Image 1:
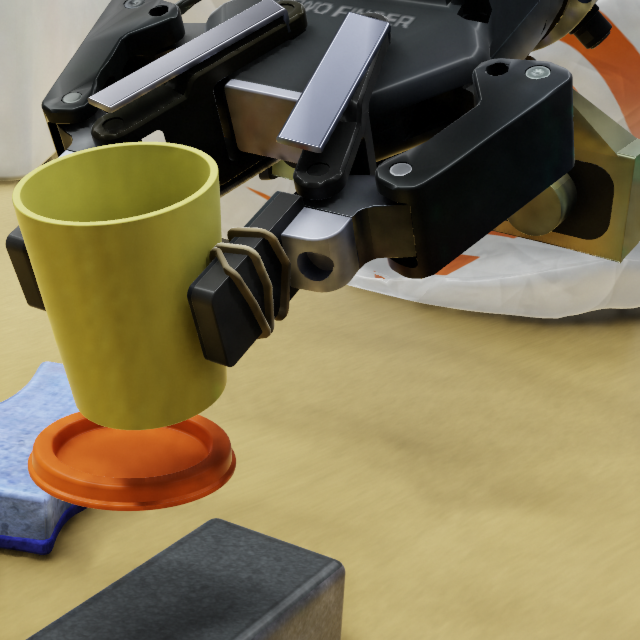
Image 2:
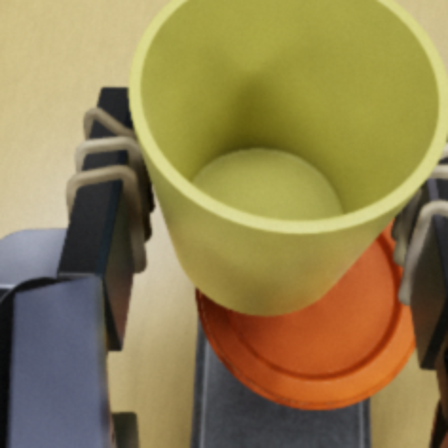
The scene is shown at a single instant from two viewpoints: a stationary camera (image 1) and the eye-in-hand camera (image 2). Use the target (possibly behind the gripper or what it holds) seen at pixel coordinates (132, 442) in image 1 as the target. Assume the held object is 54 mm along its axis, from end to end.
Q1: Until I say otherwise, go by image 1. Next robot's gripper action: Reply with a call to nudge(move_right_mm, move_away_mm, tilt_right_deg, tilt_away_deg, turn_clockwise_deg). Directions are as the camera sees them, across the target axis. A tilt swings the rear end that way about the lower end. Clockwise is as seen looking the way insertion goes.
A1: nudge(-4.5, 14.0, 9, 8, 0)
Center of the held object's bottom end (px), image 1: x=151, y=389
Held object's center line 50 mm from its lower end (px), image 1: x=118, y=196
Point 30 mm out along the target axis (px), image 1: x=133, y=330
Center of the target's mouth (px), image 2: x=311, y=283
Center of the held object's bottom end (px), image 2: x=260, y=227
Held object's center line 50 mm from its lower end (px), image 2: x=285, y=95
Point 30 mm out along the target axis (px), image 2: x=327, y=266
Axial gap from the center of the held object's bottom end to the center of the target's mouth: 20 mm
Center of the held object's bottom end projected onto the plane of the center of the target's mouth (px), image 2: x=257, y=243
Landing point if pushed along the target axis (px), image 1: x=150, y=467
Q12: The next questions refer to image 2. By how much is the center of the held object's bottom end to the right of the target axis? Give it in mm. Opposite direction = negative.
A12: -12
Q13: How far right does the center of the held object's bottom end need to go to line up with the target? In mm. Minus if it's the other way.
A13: +12
